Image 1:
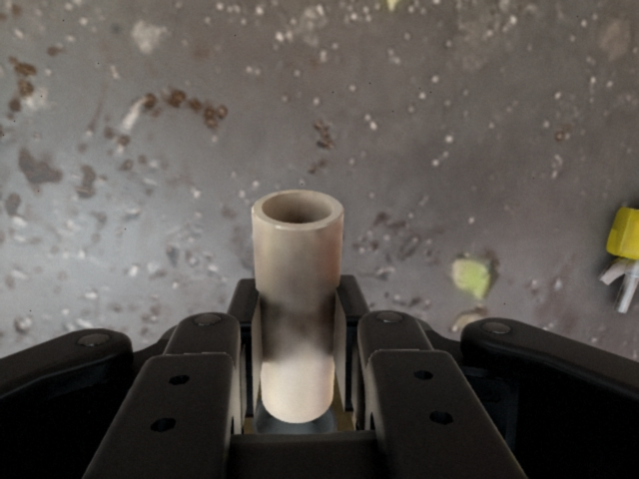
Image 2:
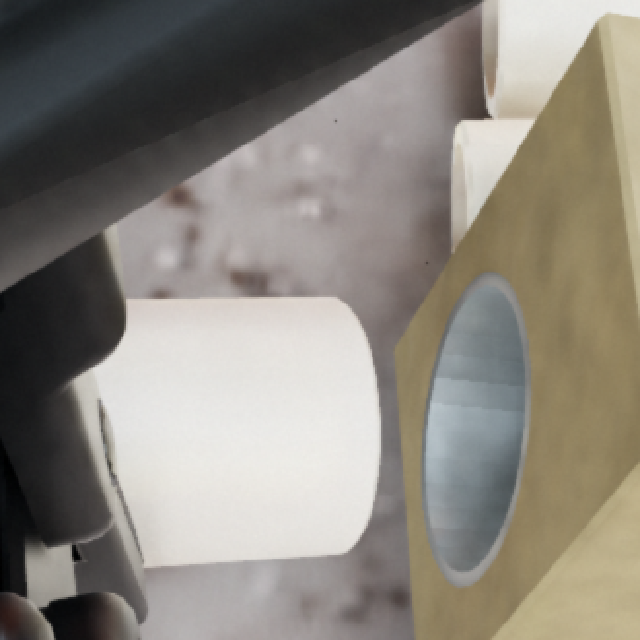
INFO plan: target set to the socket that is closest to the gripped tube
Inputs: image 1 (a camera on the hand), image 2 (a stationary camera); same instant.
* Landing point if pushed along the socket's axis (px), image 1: [292, 419]
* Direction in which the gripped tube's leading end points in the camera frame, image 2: [0.87, -0.01, 0.49]
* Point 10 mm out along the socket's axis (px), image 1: [299, 398]
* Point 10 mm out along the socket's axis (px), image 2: [363, 418]
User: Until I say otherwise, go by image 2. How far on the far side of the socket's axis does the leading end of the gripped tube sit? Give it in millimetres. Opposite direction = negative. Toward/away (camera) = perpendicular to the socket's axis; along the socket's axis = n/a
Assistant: -0.5
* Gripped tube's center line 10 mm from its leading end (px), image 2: [224, 429]
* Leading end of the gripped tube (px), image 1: [297, 393]
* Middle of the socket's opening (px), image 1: [294, 419]
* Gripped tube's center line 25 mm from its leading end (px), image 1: [297, 332]
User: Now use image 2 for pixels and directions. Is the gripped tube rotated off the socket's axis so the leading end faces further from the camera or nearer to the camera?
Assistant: Further
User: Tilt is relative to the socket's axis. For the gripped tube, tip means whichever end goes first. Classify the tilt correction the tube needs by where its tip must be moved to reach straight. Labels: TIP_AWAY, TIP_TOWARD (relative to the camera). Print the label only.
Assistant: TIP_TOWARD
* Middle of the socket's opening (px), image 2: [473, 428]
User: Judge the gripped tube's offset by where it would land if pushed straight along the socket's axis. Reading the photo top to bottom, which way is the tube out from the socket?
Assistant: Toward the bottom
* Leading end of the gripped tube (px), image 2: [338, 424]
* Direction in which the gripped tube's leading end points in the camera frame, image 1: [-0.03, 0.87, 0.49]
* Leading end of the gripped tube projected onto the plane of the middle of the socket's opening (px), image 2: [473, 437]
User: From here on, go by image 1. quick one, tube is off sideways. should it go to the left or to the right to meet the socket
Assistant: to the right
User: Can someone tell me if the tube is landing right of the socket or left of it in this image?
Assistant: It's landing left of it.
